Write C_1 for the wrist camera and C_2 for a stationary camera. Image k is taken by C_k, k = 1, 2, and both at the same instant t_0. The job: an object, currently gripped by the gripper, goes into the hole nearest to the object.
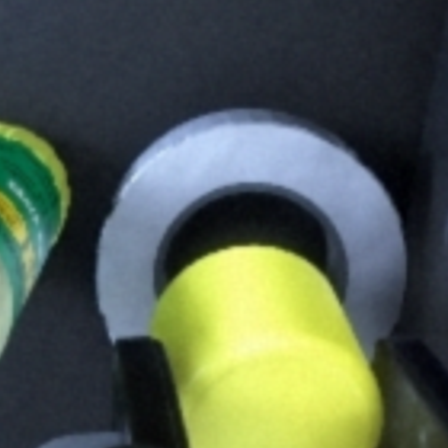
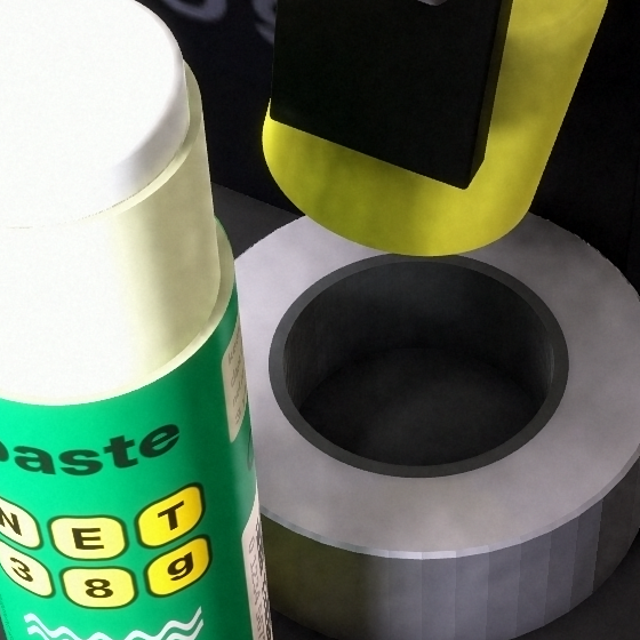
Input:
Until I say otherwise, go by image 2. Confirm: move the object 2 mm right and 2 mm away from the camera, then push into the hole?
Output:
No. Tilt the object's tail end 13° left, pivoting on its leading end. Then make that move, and push it straight in.
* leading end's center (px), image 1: (244, 331)
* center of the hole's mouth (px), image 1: (249, 277)
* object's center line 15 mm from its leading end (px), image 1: (260, 379)
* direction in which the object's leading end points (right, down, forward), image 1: [0.01, -0.48, 0.88]
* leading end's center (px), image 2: (398, 156)
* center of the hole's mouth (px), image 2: (416, 359)
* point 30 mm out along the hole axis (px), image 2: (416, 191)
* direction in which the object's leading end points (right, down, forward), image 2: [-0.10, 0.64, 0.76]
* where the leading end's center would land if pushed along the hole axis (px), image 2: (401, 373)
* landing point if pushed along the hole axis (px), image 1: (234, 272)
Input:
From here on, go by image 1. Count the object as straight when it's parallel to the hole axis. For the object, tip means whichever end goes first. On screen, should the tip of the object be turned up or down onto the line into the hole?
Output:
down
